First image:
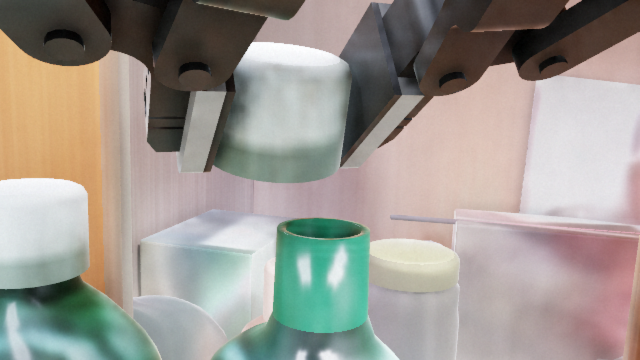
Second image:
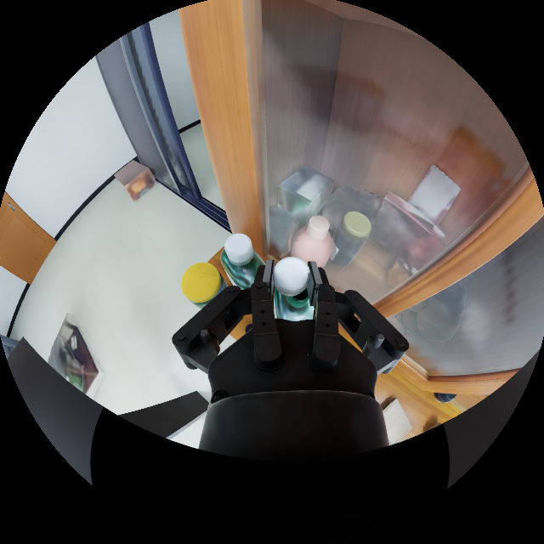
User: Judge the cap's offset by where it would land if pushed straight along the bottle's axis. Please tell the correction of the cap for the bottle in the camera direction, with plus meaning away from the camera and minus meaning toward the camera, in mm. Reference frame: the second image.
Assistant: -2.1 mm
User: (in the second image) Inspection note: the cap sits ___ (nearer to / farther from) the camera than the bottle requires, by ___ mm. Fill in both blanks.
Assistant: Farther from, 2.1 mm
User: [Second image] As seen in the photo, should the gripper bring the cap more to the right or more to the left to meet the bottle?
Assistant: It should bring it more to the right.
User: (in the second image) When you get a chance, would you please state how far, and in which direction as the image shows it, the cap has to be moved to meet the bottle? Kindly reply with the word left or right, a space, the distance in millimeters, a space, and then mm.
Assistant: right 12.1 mm
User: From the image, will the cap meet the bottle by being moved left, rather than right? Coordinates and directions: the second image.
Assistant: No
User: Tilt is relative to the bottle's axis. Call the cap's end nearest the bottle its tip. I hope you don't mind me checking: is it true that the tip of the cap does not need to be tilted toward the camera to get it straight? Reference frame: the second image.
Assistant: No
